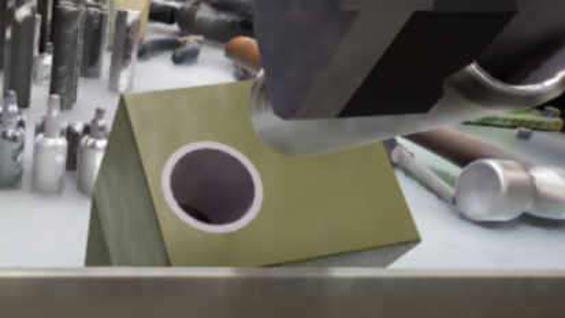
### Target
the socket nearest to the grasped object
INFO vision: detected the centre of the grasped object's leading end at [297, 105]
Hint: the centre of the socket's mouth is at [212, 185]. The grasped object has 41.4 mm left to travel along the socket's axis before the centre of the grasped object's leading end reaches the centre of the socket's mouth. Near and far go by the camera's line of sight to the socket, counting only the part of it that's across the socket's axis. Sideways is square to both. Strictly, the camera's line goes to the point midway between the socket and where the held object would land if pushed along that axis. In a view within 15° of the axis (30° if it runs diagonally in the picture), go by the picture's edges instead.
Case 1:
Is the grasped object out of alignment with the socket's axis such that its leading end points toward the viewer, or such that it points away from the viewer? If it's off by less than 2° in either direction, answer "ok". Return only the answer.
Away
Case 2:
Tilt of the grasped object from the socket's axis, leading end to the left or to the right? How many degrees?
15° left
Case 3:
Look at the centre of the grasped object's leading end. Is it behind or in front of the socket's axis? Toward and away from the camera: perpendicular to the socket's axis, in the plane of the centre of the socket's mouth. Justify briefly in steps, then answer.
Leading end at [297, 105], socket at [212, 185]
Gap along the axis ≈ 41.4 mm
Pushed straight in, it lands at [220, 218]
Its miss has a component of 23.4 px toward the viewer
Scale that way ≈ 3.93 px/mm
Offset = 23.4 / 3.93 = 6.0 mm
=> In front
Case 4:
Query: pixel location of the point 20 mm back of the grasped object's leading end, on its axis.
[362, 80]
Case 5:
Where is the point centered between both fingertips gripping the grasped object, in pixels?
[452, 70]
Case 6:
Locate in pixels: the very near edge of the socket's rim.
[191, 218]
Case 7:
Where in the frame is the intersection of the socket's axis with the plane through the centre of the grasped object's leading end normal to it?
[286, 65]
